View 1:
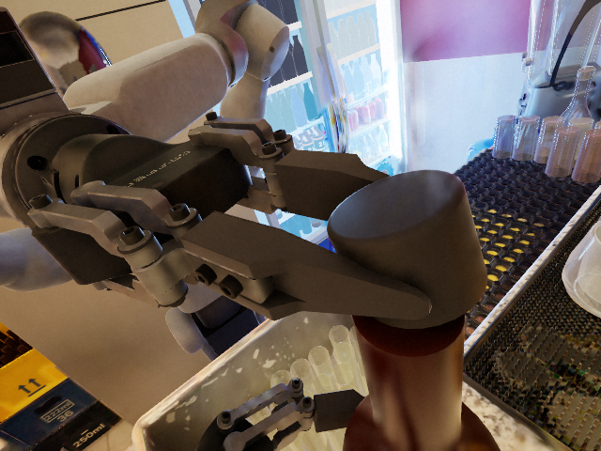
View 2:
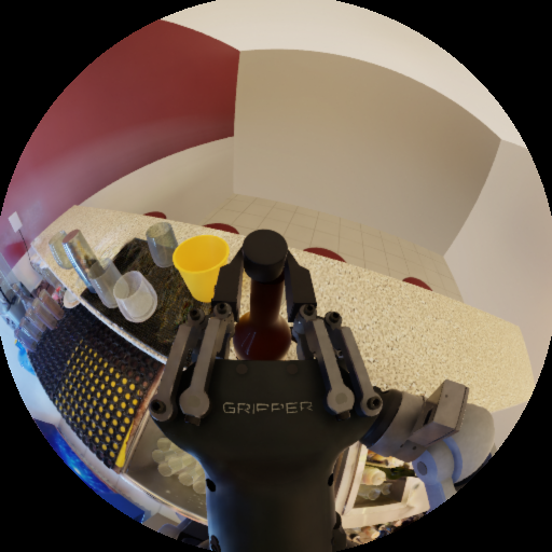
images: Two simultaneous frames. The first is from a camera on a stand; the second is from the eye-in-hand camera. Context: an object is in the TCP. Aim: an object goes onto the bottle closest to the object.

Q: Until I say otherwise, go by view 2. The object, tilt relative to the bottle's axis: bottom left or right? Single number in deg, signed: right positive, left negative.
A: -1

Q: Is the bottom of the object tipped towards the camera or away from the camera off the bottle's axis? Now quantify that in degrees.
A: Away, 14°

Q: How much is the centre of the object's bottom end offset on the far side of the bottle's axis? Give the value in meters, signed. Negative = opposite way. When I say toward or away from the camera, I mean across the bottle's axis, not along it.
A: 0.0018

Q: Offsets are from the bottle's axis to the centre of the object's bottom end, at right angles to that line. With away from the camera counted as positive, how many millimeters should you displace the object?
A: -1.8 mm

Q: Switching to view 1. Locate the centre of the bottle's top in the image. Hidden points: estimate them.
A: x=404, y=304

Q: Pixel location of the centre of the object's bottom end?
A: x=417, y=280

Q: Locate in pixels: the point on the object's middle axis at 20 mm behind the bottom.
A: x=392, y=215

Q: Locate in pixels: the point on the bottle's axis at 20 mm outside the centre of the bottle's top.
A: x=399, y=246

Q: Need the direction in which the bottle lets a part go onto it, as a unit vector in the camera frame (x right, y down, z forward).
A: [0.25, 0.80, 0.55]

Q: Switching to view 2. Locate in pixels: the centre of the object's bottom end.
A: x=263, y=264

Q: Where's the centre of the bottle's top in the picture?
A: x=268, y=271

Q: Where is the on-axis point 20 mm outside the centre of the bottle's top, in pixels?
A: x=271, y=251

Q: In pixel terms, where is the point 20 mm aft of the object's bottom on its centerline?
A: x=264, y=248

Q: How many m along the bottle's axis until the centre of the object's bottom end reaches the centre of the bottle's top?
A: 0.0055 m

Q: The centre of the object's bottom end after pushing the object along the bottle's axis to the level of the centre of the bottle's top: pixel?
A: x=263, y=269

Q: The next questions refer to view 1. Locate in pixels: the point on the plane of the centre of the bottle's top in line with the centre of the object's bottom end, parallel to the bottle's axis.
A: x=418, y=294
